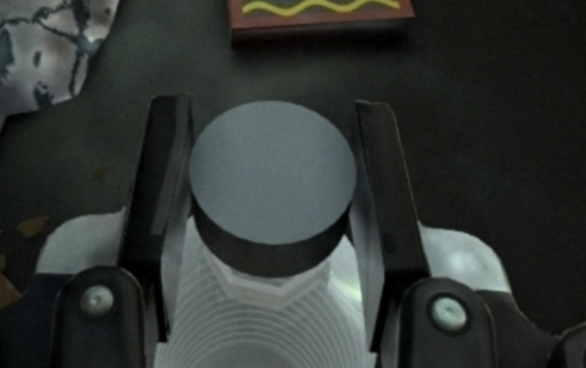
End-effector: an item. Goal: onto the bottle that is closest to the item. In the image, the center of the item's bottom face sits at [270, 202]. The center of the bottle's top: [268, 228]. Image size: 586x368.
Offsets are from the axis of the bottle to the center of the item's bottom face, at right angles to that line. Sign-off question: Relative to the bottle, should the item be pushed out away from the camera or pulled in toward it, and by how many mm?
In toward the camera, 4 mm
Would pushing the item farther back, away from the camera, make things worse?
Yes
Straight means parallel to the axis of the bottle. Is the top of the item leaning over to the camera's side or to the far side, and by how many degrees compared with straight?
To the far side, 6.2 degrees.
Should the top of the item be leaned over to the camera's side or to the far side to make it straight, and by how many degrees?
To the camera's side, 6.2 degrees.
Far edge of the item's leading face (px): [277, 138]
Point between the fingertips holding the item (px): [272, 130]
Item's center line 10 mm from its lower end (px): [272, 172]
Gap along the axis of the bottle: 3 mm
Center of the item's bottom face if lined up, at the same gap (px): [268, 221]
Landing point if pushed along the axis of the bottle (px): [269, 210]
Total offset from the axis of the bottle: 4 mm
